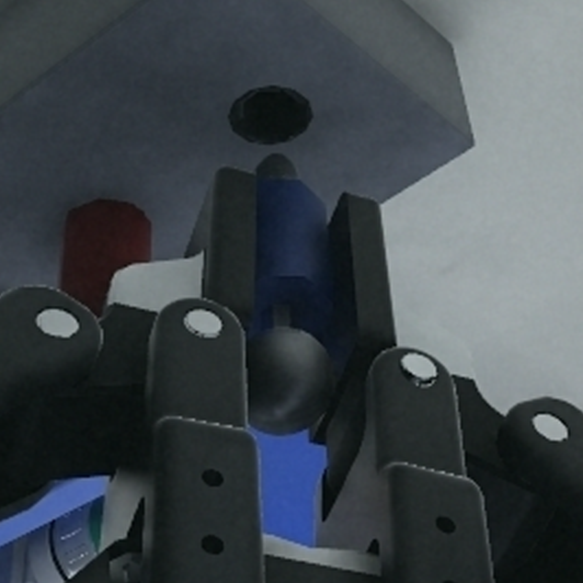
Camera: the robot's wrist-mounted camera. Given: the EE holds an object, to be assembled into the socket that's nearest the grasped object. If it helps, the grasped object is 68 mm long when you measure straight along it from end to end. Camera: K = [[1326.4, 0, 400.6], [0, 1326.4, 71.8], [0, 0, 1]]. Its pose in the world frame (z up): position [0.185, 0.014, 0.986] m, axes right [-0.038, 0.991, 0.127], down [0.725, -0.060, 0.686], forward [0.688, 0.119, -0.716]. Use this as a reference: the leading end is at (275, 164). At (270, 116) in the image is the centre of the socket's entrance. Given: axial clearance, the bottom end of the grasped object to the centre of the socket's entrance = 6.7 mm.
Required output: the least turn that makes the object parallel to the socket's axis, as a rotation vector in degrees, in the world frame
[-2, 17, 0]

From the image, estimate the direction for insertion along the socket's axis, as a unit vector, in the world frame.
[0.00, 0.00, -1.00]

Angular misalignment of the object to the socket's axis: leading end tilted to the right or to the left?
Right

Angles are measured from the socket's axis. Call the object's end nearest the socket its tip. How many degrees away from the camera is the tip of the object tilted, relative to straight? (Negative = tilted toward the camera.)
17°

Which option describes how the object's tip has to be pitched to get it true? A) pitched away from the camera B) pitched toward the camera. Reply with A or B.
B

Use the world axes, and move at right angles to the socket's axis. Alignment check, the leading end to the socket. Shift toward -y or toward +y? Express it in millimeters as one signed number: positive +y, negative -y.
-0.4

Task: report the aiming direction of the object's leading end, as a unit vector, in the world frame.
[0.29, 0.04, -0.96]

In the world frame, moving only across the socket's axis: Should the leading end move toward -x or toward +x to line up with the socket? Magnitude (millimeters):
5.8 mm -x

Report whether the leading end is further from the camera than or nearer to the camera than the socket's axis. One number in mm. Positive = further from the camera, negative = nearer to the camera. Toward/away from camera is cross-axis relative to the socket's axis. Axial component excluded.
5.8

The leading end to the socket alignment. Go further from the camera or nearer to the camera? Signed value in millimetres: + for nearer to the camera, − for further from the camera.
5.8
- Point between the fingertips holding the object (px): (280, 229)
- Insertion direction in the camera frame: [-0.13, -0.69, 0.72]
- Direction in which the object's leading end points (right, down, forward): [-0.10, -0.45, 0.89]
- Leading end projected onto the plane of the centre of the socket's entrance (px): (273, 137)
